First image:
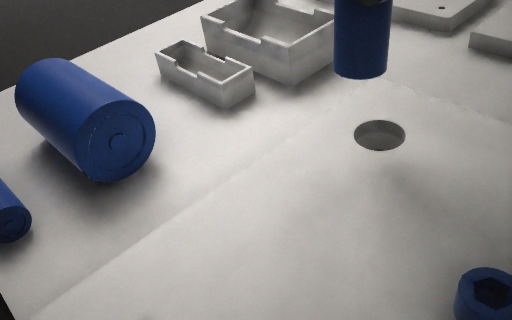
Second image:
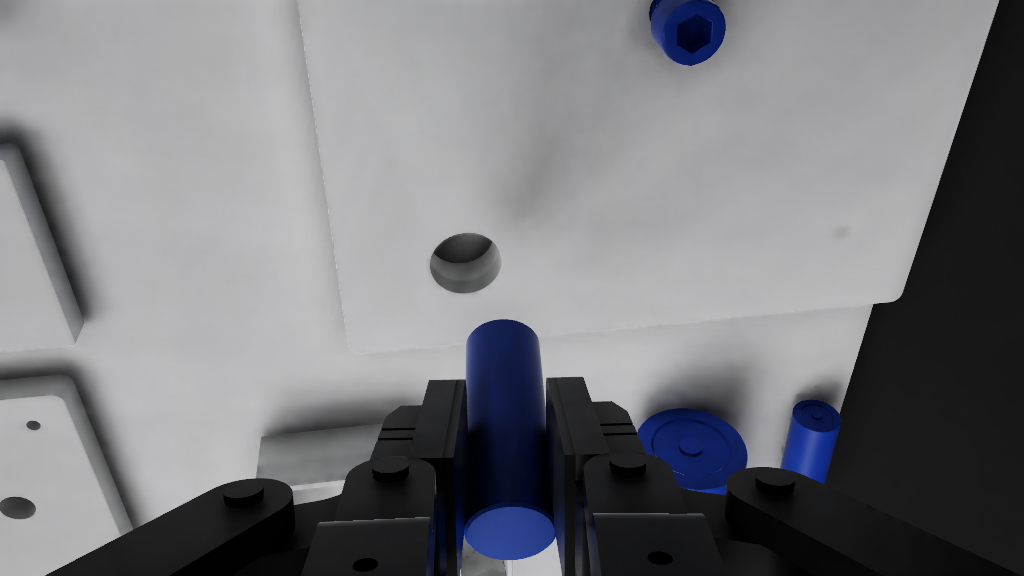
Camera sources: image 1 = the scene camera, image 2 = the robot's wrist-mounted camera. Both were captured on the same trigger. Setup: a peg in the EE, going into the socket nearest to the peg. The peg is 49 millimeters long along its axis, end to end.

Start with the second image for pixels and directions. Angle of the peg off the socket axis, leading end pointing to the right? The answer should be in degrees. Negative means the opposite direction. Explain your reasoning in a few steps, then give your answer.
Leading end at (502, 346)
30 mm back along its center line: (507, 450)
If it were straight, that would be at (525, 444)
The difference has a component of 18.7 px to the left
At about 5.24 px/mm, that's 18.7 / 5.24 = 3.6 mm
Its rear end leans asin(3.6 / 30) = 7° that way, so its leading end points to the right
So: 7

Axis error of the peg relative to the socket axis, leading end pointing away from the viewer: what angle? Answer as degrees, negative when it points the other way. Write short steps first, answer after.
If it were straight, the peg would be seen about 40° from end-on
It's seen about 42° from end-on
Its rear end leans 42 - 40 = 2° away from the viewer, so its leading end points toward the viewer
So: -2

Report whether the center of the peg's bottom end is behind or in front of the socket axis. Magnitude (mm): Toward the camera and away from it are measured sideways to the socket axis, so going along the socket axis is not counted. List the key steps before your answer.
The second image: leading end at (502, 346), socket at (466, 264)
The first image: leading end at (359, 69), socket at (379, 134)
Let g be the gap along the axis, d the offset away from the second image's camera, and s the offset to the right in the second image
s ≈ 4.3 mm
In the second image it looks 19.2 mm out along the axis: 0.56 g + 0.83 d - 0.02 s = 19.2
In the first image it looks 19.8 mm out along the axis: 0.79 g + 0.26 d - 0.55 s = 19.8
Solving: g = 26.2 mm, d = 5.5 mm
So: Behind, 5.5 mm

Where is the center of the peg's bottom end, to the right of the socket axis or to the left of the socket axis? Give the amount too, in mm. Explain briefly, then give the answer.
Leading end at (502, 346), socket at (466, 264)
Gap along the axis ≈ 26.2 mm
Pushed straight in, it lands at (487, 279)
Its miss has a component of 17.8 px to the right
Scale that way ≈ 4.11 px/mm
Offset = 17.8 / 4.11 = 4.3 mm
So: Right, 4.3 mm
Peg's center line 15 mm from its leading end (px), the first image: (362, 21)
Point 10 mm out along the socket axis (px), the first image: (380, 110)
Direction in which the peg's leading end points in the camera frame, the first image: [0.08, 0.83, 0.56]
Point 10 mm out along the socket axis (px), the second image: (470, 287)
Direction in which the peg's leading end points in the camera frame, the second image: [-0.04, -0.61, 0.79]
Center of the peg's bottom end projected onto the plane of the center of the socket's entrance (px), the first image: (358, 136)
